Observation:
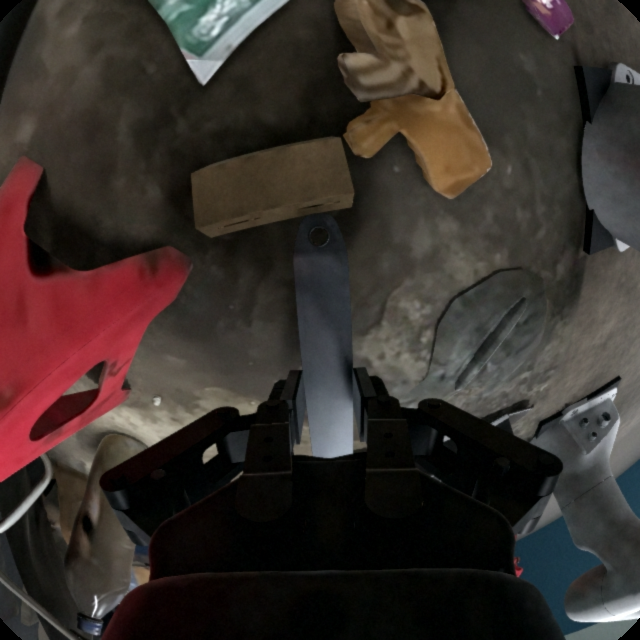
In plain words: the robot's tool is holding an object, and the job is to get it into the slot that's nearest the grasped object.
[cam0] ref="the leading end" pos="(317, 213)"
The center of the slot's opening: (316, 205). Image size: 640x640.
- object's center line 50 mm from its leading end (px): (324, 317)
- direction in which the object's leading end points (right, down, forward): [-0.07, -0.98, -0.20]
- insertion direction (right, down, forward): [-0.18, -0.98, -0.02]
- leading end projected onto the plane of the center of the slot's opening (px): (316, 207)
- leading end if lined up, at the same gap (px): (317, 211)
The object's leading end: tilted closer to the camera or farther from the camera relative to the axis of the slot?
closer
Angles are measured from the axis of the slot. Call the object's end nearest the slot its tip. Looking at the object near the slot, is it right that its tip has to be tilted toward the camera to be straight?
No
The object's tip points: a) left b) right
b
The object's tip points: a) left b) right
b
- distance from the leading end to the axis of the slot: 2.0 mm
